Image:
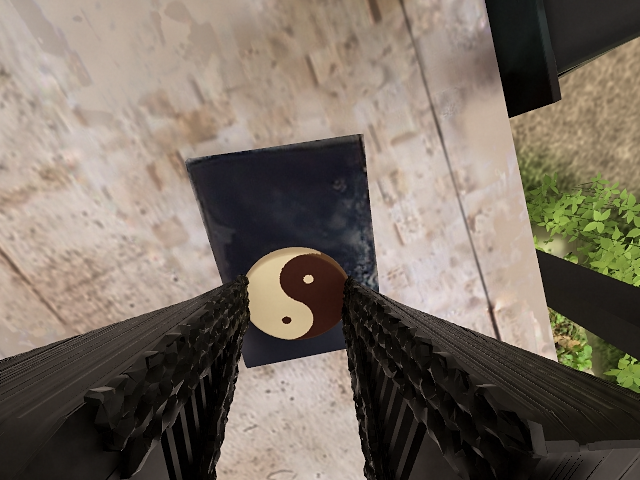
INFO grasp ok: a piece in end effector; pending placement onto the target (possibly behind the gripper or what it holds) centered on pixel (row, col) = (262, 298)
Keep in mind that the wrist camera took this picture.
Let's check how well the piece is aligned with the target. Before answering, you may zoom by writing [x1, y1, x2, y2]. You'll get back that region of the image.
[70, 50, 440, 420]
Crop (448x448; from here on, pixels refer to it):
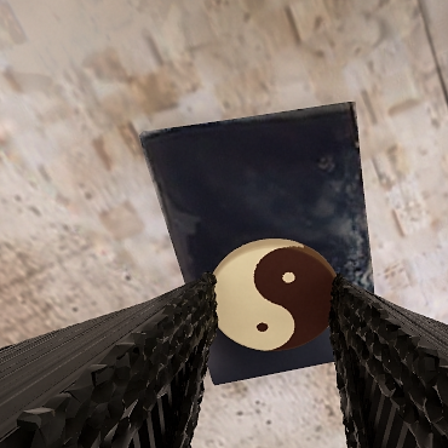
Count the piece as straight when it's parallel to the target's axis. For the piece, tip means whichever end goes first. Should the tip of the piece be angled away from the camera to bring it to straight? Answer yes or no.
yes
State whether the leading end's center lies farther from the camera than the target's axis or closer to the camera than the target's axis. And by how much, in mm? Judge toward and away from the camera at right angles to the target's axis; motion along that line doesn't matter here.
0.6 mm closer
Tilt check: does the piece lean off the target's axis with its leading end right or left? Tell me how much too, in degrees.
1 degree left
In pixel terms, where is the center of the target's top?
(276, 257)
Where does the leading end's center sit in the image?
(275, 295)
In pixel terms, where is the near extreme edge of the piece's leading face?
(277, 236)
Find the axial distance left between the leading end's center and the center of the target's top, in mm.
33.9
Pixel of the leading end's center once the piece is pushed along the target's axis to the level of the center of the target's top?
(276, 256)
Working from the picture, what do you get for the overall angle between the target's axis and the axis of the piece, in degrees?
7
